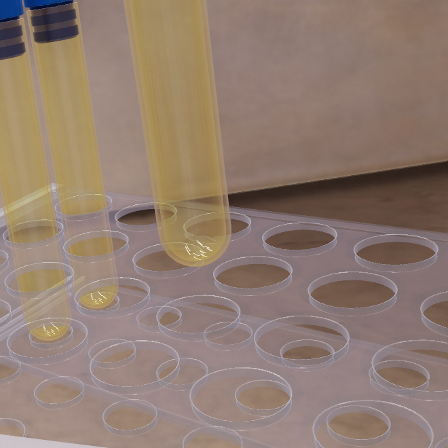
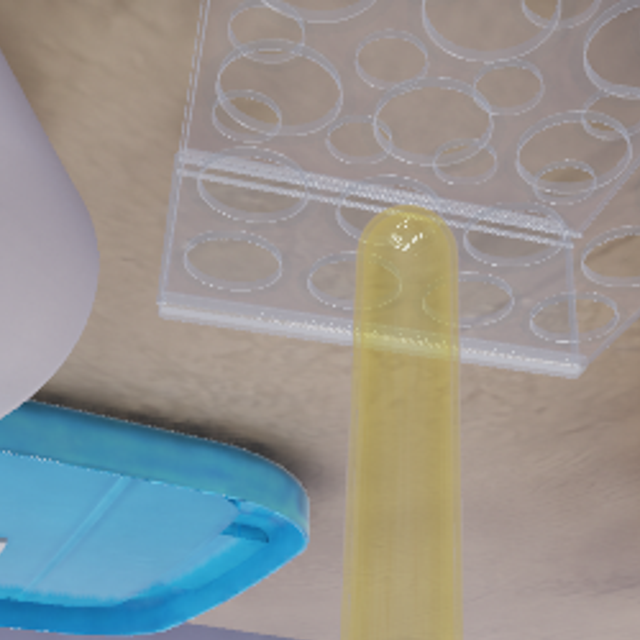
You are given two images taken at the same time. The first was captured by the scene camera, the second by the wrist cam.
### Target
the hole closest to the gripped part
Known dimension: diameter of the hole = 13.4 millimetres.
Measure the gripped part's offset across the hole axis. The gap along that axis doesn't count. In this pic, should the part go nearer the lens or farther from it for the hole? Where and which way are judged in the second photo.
Nearer
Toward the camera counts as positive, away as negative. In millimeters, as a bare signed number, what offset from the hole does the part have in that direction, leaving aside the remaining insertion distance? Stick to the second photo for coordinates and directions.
-2.0
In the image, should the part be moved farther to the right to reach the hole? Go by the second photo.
Yes
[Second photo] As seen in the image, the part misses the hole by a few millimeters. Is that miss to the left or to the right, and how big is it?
To the left, 2.9 mm
